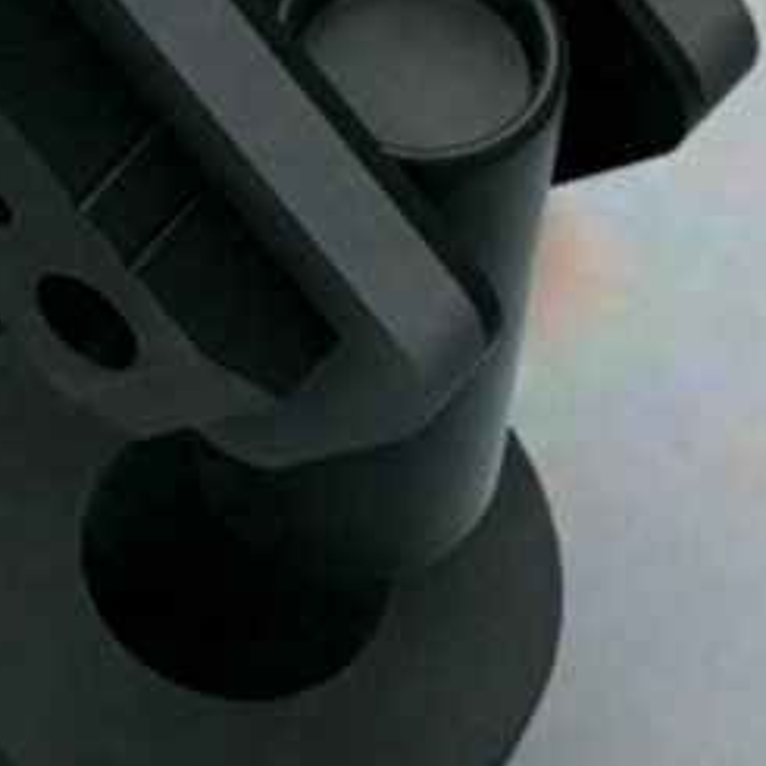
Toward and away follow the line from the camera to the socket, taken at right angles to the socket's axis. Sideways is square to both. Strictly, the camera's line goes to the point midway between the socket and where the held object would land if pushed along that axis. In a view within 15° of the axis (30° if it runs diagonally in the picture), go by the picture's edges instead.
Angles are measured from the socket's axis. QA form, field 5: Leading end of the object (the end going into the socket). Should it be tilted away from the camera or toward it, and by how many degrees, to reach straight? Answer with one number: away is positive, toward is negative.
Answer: 3°
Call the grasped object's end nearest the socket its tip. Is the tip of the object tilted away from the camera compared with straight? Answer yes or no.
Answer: no
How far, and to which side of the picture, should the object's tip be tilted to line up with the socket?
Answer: 8° to the left
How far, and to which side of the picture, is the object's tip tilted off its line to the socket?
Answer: 8° to the right
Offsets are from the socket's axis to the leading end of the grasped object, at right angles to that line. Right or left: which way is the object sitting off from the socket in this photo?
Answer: right
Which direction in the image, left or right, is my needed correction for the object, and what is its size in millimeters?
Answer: Left, 3 mm
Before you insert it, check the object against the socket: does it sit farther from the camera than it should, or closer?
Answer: Farther
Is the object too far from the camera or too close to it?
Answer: Too far from the camera, by 5 mm.
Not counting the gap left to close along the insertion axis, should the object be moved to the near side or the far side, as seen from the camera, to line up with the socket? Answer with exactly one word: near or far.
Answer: near
